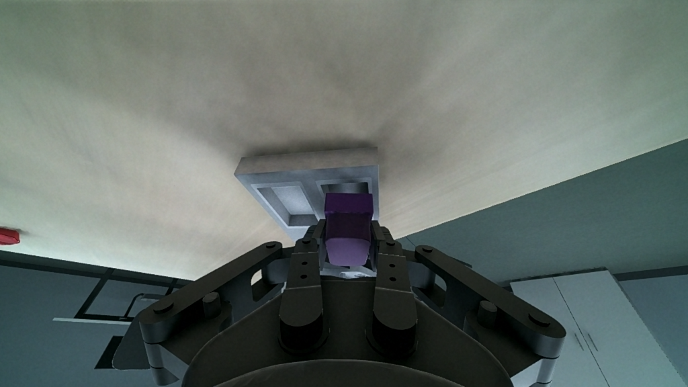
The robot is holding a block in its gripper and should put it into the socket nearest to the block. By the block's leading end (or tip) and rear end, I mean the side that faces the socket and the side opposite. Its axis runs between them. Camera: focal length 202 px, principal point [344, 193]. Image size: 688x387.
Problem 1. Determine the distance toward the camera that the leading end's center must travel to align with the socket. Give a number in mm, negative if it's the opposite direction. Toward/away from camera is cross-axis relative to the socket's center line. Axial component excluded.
-1.5
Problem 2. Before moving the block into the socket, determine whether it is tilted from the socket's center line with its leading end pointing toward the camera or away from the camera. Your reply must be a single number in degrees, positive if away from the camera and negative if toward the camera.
0
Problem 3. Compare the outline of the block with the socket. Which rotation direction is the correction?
Counterclockwise
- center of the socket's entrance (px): [349, 207]
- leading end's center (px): [348, 215]
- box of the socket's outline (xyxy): [320, 182, 371, 225]
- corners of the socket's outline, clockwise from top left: [320, 184], [367, 182], [371, 224], [336, 225]
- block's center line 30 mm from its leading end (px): [347, 251]
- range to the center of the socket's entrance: 16.9 cm
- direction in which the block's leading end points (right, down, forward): [0.03, -0.82, 0.57]
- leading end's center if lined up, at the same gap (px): [348, 216]
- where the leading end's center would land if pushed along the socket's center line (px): [348, 206]
